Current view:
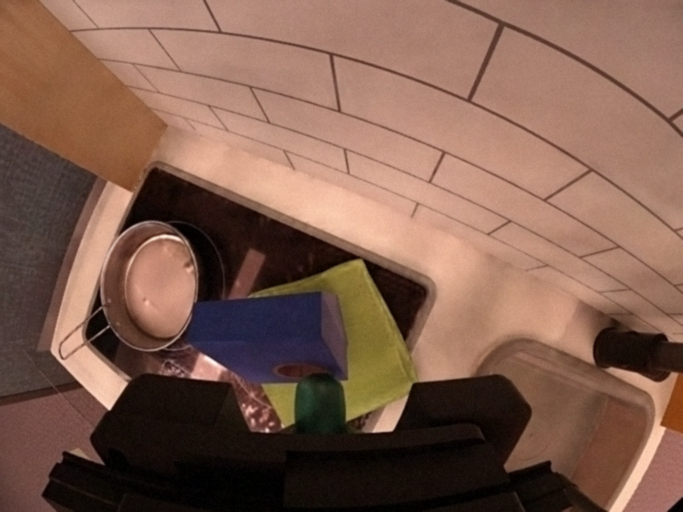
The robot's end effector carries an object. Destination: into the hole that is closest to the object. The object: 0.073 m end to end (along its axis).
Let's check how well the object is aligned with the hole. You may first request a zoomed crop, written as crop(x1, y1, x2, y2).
crop(250, 310, 410, 470)
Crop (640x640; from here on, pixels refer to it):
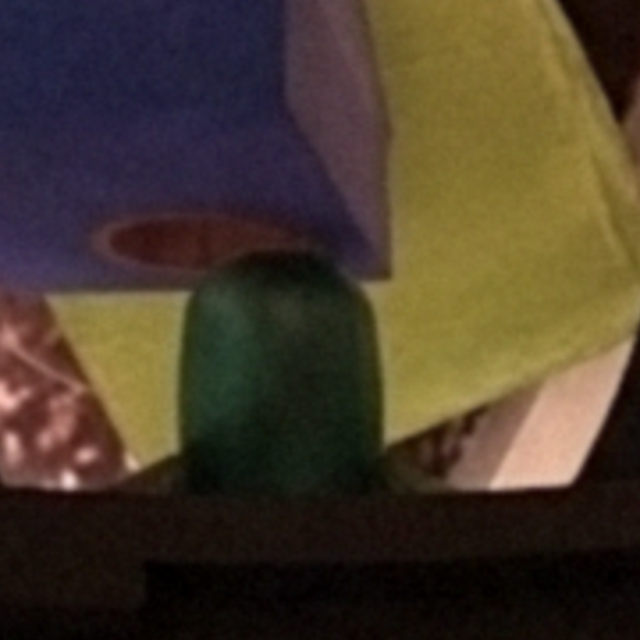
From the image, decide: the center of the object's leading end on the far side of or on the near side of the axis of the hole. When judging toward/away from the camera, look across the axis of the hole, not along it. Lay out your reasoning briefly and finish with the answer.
Leading end at (277, 248), hole at (206, 246)
Gap along the axis ≈ 0.9 mm
Pushed straight in, it lands at (277, 242)
Its miss has a component of 5.6 px to the near side
Scale that way ≈ 1.92 px/mm
Offset = 5.6 / 1.92 = 2.9 mm
Answer: Near side
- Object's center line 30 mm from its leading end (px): (277, 469)
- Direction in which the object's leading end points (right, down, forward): [-0.02, -0.81, 0.59]
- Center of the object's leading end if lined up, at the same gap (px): (206, 252)
